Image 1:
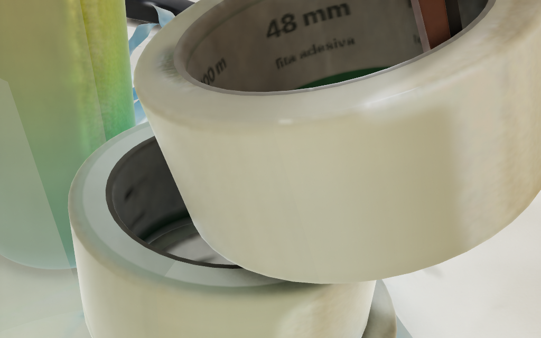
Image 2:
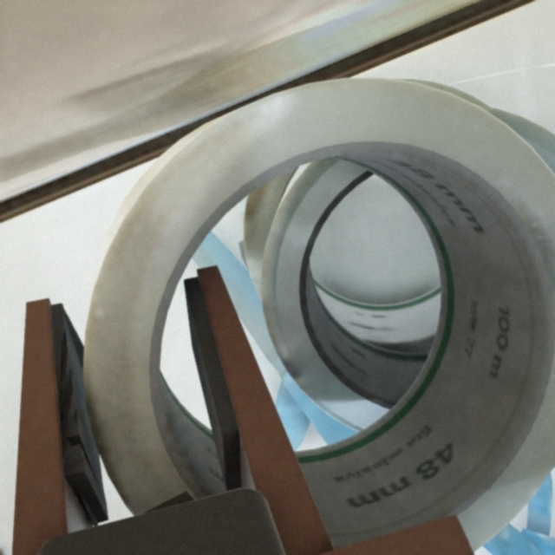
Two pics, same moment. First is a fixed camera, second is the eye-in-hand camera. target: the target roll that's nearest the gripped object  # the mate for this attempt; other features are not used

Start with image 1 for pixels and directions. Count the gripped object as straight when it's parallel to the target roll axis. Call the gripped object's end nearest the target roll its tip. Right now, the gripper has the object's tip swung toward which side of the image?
Right
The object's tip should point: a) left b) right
a
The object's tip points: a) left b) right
b
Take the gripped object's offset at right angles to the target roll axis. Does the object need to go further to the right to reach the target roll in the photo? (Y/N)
N
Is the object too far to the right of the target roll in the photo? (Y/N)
Y
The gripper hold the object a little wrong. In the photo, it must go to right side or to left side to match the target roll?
Left side
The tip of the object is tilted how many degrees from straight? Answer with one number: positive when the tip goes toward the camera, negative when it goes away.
-3°
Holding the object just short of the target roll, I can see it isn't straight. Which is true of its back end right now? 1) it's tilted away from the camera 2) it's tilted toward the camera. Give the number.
2
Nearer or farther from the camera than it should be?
nearer
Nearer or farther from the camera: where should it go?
farther
